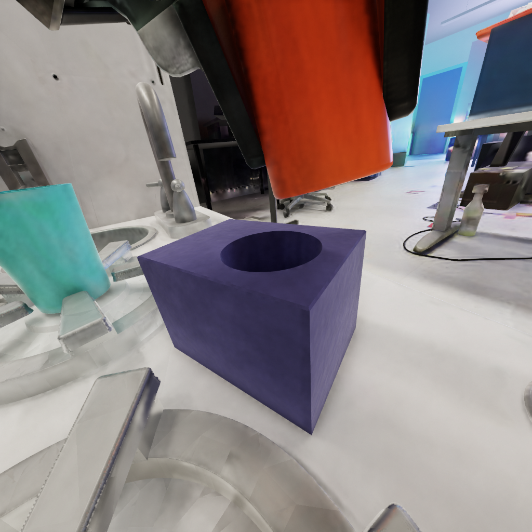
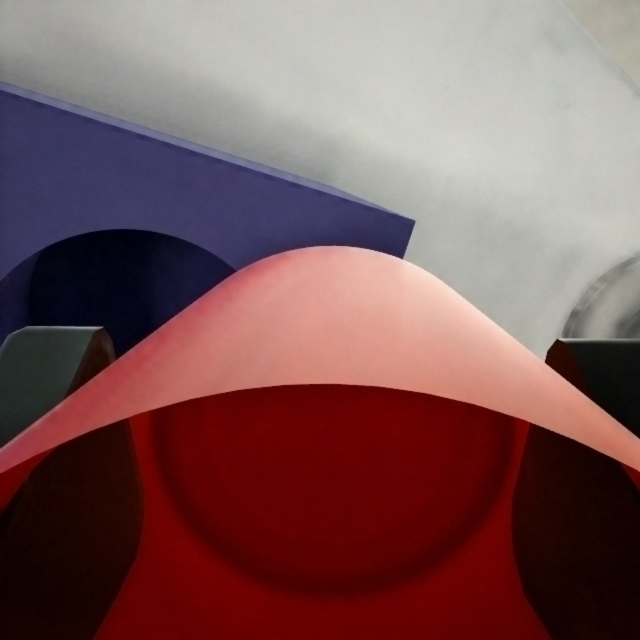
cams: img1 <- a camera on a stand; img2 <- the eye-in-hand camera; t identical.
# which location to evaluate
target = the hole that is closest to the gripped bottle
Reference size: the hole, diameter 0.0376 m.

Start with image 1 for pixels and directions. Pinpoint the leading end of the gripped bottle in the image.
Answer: [328, 185]
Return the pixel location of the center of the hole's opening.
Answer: [270, 247]
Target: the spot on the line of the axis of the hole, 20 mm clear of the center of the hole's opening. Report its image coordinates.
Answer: [264, 191]
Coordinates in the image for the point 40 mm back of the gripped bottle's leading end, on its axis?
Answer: [300, 22]
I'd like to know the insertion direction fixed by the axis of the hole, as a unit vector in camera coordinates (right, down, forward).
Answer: [0.11, 0.88, 0.45]
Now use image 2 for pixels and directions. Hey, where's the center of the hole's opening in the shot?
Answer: [130, 386]
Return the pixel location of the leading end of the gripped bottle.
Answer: [331, 424]
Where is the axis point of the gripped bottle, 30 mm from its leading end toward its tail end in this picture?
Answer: [329, 584]
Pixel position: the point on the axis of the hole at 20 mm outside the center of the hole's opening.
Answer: [116, 459]
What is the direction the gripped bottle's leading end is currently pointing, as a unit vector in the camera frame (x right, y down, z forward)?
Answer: [0.02, -0.17, 0.99]
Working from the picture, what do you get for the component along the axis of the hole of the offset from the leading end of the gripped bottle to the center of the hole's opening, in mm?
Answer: 20 mm
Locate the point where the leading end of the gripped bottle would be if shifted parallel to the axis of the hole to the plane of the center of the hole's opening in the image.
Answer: [299, 360]
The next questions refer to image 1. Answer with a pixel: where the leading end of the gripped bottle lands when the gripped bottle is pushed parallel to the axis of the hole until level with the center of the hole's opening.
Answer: [327, 245]
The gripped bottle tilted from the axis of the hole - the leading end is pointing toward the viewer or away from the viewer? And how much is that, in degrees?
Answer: Toward, 7°
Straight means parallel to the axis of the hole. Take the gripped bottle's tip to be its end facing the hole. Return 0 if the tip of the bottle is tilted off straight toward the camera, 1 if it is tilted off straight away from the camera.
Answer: 0
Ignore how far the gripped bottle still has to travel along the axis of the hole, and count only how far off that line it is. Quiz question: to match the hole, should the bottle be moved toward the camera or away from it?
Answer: Away from it
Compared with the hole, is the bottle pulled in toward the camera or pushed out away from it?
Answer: Pulled in
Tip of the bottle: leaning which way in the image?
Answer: Right
